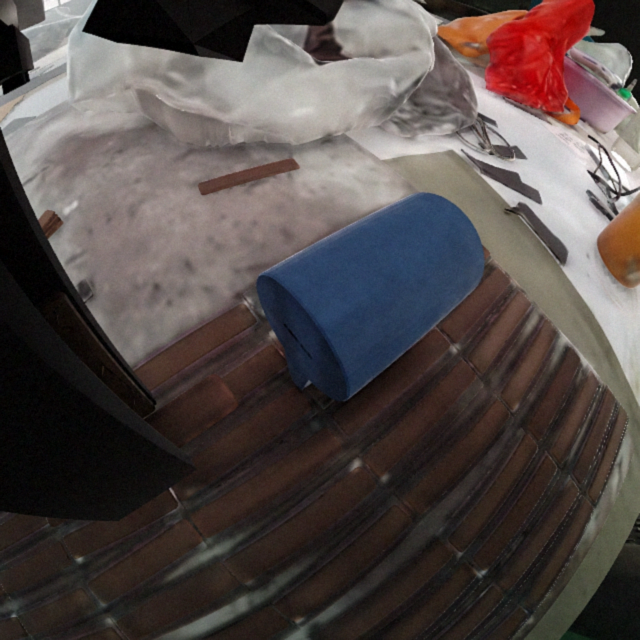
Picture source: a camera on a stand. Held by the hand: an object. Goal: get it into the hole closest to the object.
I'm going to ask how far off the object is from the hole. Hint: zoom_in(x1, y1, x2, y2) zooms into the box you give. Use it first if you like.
zoom_in(50, 240, 310, 500)
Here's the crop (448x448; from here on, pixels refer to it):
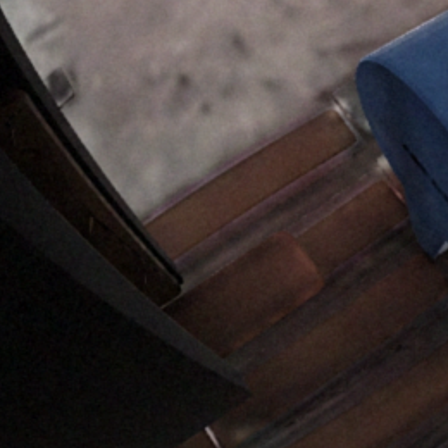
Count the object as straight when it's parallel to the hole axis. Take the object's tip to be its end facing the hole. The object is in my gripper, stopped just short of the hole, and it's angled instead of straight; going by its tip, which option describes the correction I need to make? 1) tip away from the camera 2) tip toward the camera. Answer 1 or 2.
2
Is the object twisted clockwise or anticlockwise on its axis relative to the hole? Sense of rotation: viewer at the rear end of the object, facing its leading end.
anticlockwise
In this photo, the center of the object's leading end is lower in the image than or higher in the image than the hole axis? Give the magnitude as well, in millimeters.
0.3 mm higher
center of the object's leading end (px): (306, 252)
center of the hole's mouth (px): (426, 174)
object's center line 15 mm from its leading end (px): (224, 307)
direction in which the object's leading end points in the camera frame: [0.75, -0.49, 0.45]
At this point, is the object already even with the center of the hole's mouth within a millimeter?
no
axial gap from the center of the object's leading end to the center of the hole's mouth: 22.8 mm
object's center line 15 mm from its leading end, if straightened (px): (225, 307)
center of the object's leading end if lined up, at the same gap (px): (307, 254)
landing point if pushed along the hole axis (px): (428, 170)
